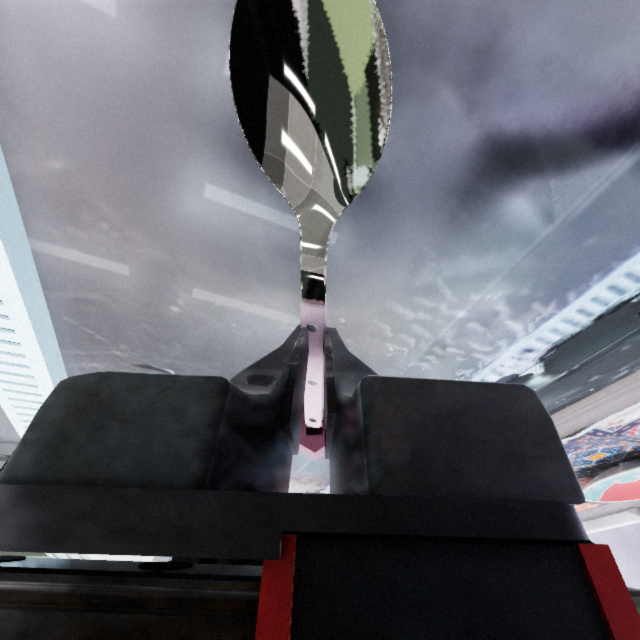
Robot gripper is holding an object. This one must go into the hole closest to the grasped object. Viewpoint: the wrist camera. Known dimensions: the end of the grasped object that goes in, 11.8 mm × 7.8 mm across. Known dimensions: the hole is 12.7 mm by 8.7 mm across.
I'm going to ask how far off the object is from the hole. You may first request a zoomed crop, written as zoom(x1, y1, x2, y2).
zoom(270, 380, 370, 480)
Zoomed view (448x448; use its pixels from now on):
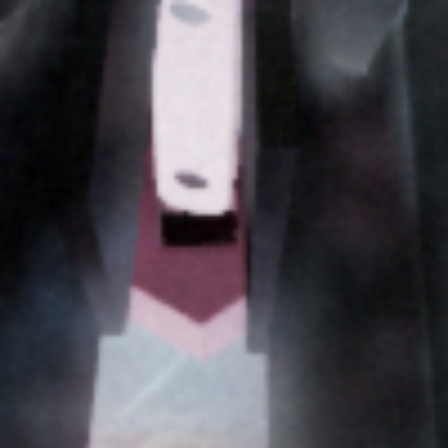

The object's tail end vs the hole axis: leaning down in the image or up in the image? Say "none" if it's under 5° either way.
up

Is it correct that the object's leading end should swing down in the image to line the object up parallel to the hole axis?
no

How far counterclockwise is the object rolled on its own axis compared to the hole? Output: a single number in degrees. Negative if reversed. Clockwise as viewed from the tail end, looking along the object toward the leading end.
-15

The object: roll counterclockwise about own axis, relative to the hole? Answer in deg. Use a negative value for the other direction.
-15

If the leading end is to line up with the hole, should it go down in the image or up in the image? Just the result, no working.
down

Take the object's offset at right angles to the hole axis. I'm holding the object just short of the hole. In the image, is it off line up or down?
up

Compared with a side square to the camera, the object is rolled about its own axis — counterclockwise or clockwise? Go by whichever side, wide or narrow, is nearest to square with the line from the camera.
clockwise

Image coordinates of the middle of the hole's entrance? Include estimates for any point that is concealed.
(198, 217)

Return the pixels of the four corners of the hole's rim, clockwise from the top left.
(158, 190), (236, 188), (239, 244), (159, 247)

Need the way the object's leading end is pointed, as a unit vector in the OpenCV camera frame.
[-0.01, 0.71, 0.70]

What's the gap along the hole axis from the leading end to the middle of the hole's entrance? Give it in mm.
Unclear when looking along the axis: roughly 0 to 14 mm. A look from the side would settle it.

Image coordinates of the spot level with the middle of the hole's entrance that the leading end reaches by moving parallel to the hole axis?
(197, 193)

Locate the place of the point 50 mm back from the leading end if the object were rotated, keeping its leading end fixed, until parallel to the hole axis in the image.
(193, 91)
